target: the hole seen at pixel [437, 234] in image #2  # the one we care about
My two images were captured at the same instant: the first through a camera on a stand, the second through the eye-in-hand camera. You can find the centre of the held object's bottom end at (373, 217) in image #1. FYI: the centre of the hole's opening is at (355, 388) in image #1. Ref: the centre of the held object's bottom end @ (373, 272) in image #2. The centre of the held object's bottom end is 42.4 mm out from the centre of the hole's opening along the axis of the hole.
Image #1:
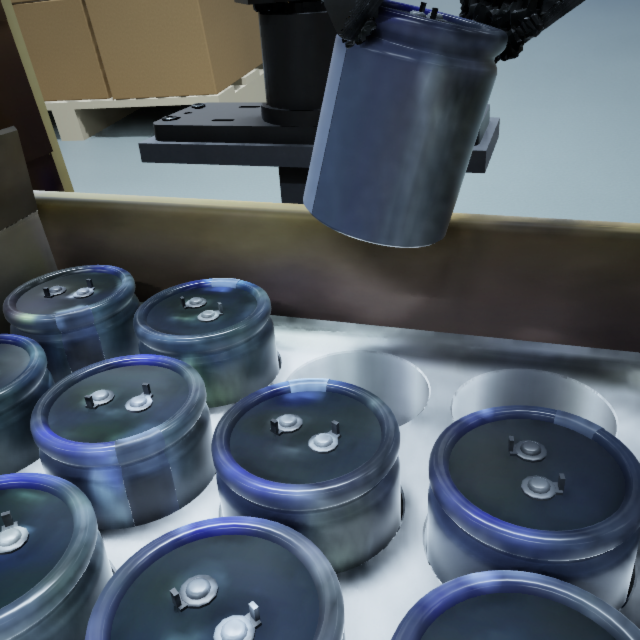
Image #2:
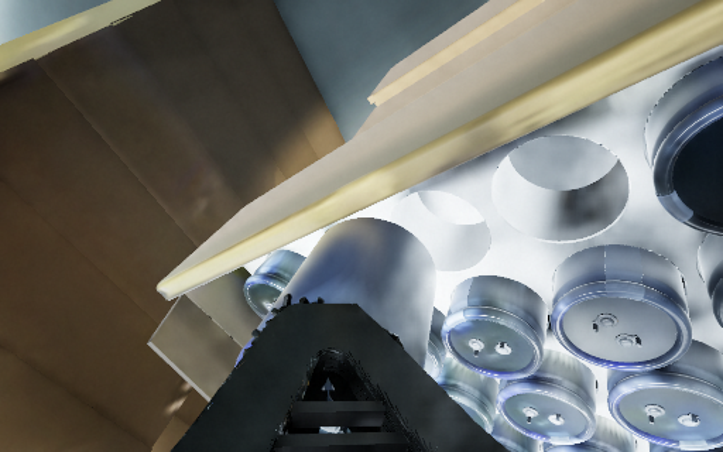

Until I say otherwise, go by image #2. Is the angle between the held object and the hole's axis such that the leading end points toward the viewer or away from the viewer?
Away
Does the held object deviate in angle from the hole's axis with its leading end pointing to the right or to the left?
Left
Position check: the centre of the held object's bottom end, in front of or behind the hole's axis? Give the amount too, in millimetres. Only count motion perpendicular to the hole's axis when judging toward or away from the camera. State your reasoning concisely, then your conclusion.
Image #2: leading end at (373, 272), hole at (437, 234)
Image #1: leading end at (373, 217), hole at (355, 388)
Let g be the gap along the axis, d the offset away from image #2's camera, and s the offset to the right in image #2
s ≈ -13.7 mm
In image #2 it looks 18.4 mm out along the axis: 0.65 g + 0.75 d + 0.05 s = 18.4
In image #1 it looks 44.4 mm out along the axis: 0.82 g - 0.18 d - 0.54 s = 44.4
Solving: g = 42.6 mm, d = -11.5 mm
Answer: 11.5 mm in front
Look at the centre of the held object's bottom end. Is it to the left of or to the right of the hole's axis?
Left
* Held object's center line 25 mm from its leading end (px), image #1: (398, 123)
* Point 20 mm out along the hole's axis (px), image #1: (352, 324)
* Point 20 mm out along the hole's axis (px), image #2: (422, 268)
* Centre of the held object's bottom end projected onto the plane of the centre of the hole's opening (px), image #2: (415, 197)
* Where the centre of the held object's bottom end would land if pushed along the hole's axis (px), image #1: (376, 355)
